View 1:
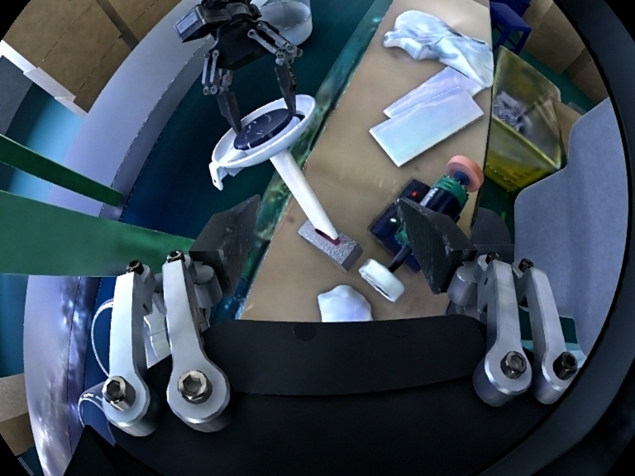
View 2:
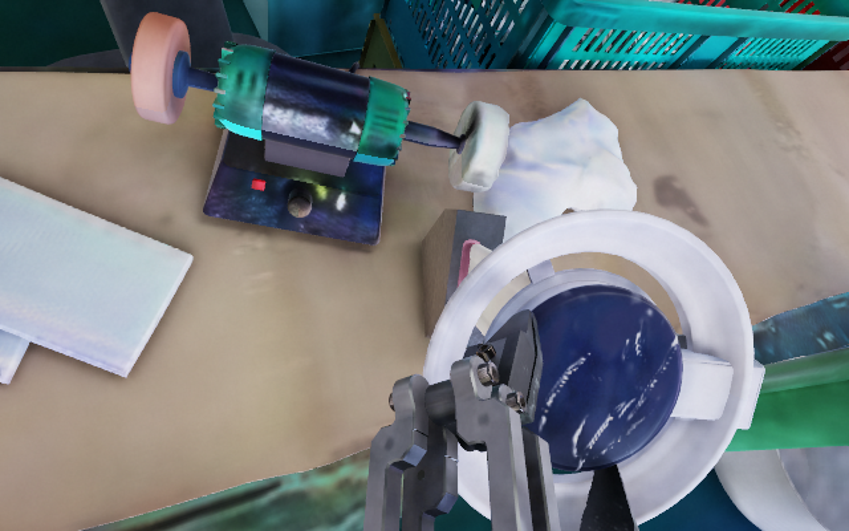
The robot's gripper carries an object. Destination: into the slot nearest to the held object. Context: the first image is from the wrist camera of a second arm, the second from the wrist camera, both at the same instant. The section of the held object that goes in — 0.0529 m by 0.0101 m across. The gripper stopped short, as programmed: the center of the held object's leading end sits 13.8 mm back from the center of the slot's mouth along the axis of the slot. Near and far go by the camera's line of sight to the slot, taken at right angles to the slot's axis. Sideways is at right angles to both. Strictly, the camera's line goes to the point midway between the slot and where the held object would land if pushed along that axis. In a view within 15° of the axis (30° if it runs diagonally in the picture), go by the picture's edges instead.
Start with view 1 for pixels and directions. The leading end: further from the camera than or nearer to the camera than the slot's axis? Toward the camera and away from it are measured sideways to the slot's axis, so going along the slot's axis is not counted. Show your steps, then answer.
View 1: leading end at (325, 231), slot at (327, 235)
View 2: leading end at (472, 277), slot at (467, 278)
Let g be the gap along the axis, d the offset away from view 1's camera, and s the offset to the right in view 1
s ≈ 1.7 mm
In view 1 it looks 6.7 mm out along the axis: 0.6 g + 0.8 d = 6.7
In view 2 it looks -1.8 mm across the axis (down is positive): 1.0 d + 0.03 s = -1.8
Solving: g = 13.6 mm, d = -1.9 mm
So: nearer
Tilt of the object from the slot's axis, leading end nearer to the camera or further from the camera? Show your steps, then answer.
If it were straight, the object would be seen about 38° from end-on
It's seen about 43° from end-on
Its rear end leans 43 - 38 = 5° further from the camera, so its leading end points nearer to the camera
So: nearer
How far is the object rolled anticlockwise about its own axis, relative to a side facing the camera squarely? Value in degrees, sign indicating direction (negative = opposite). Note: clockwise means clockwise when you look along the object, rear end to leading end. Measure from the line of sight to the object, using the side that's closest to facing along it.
20
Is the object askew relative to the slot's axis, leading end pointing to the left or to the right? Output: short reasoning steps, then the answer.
Leading end at (325, 231)
50 mm back along its center line: (313, 210)
If it were straight, that would be at (312, 214)
The difference has a component of 2.8 px to the right
At about 0.69 px/mm, that's 2.8 / 0.69 = 4.1 mm
Its rear end leans asin(4.1 / 50) = 5° that way, so its leading end points to the left
So: left
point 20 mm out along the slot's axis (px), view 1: (323, 229)
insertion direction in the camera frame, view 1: [0.40, 0.46, 0.79]
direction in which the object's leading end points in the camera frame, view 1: [0.38, 0.57, 0.73]
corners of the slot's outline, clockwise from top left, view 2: (464, 242), (480, 244), (470, 313), (454, 311)
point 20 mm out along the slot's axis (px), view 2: (476, 281)
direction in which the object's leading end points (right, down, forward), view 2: [-0.14, -0.18, 0.97]
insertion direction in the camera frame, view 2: [-0.25, -0.12, 0.96]
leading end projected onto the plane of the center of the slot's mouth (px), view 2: (466, 275)
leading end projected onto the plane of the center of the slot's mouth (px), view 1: (329, 235)
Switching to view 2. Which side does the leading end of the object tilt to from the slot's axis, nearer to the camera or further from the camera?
further
